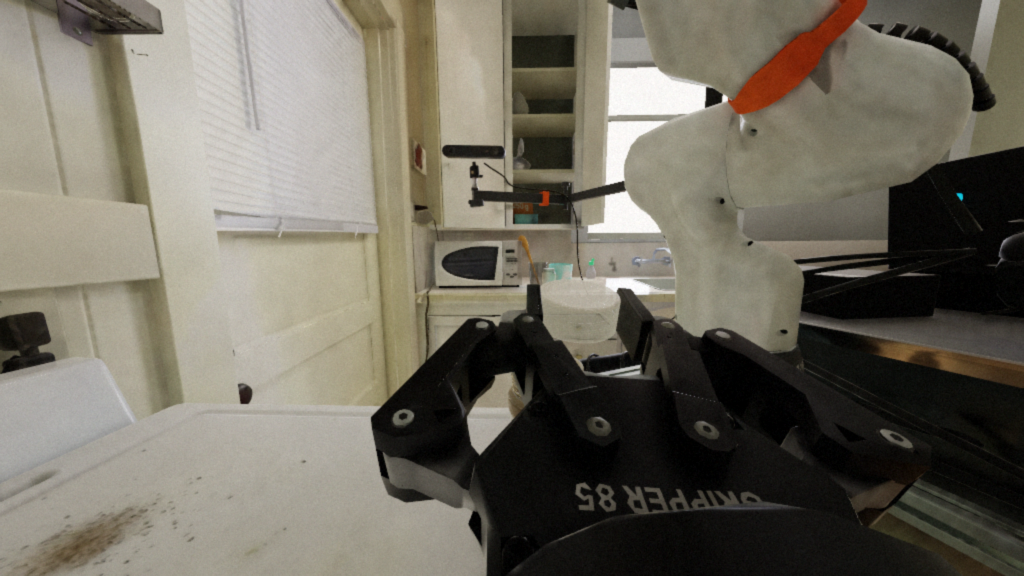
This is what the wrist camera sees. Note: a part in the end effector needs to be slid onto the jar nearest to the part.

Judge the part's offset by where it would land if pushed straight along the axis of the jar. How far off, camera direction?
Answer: 6.2 mm too far from the camera.

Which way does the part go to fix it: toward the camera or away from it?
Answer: Toward the camera, 6.2 mm.

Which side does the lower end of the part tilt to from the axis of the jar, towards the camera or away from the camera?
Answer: away

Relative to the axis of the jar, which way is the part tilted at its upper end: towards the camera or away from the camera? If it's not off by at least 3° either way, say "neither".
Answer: towards

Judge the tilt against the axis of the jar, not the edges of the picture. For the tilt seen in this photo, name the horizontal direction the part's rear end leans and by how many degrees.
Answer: Right, 5°

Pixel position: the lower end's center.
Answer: (574, 322)

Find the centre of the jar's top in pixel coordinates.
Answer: (547, 363)

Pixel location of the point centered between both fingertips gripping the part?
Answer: (575, 299)

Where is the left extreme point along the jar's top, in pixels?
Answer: (512, 362)

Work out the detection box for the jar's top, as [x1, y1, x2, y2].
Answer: [512, 351, 583, 379]

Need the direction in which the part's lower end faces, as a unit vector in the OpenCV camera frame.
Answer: [-0.03, 0.93, 0.36]

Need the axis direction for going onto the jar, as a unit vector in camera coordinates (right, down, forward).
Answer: [0.02, 0.99, 0.14]

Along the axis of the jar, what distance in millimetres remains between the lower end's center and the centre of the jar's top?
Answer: 22.3 mm

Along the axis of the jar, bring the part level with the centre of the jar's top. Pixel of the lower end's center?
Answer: (574, 360)
